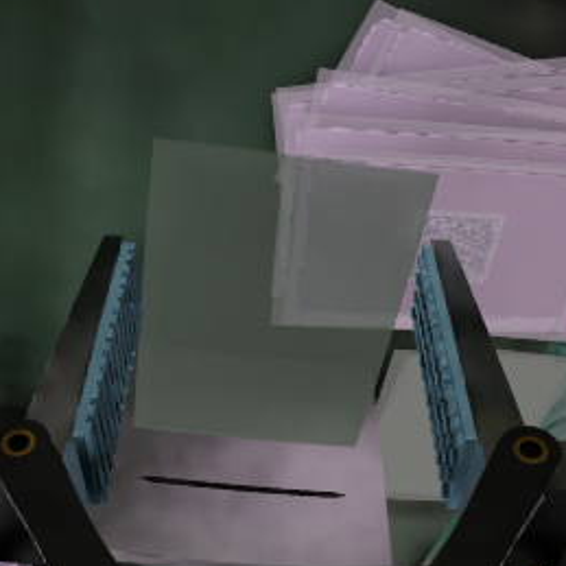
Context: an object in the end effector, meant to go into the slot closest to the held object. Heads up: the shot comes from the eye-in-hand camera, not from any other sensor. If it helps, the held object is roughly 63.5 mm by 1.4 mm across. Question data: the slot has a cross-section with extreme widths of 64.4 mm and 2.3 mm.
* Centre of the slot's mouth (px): (243, 488)
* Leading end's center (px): (245, 438)
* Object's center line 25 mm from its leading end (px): (257, 376)
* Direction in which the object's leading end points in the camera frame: [-0.15, 0.84, 0.52]
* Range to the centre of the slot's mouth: 25.3 cm
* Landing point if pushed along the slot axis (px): (236, 486)

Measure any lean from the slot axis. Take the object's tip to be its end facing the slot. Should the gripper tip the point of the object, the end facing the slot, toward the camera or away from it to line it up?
Away from it

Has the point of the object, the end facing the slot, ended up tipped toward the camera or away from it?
Toward the camera

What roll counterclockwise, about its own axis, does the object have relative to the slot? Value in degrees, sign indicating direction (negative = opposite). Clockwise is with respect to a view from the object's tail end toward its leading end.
0
